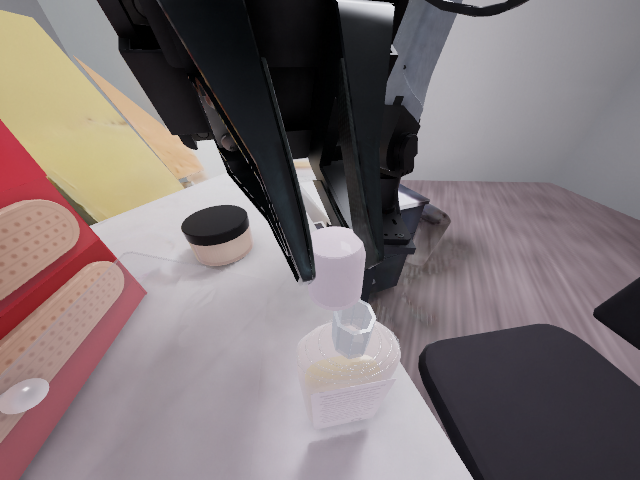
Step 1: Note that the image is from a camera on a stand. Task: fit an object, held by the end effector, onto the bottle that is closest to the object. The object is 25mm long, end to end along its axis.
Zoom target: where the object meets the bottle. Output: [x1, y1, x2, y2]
[250, 210, 410, 370]
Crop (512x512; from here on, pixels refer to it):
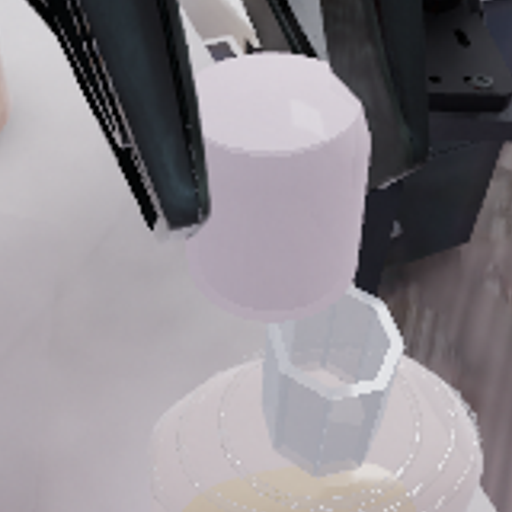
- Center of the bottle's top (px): (334, 334)
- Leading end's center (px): (271, 251)
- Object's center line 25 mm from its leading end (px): (269, 79)
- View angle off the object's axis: 43.8°
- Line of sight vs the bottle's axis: 33.5°
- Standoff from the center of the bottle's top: 7 mm
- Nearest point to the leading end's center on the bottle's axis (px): (341, 299)
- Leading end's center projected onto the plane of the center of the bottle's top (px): (269, 286)
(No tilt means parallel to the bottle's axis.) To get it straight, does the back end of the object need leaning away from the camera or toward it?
Toward the camera
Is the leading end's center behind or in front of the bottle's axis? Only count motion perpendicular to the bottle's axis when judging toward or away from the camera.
Behind
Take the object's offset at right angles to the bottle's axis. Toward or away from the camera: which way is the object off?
Away from the camera
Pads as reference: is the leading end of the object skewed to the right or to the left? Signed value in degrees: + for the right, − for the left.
-0.6
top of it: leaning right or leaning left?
left
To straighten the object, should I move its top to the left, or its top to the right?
Top to the right
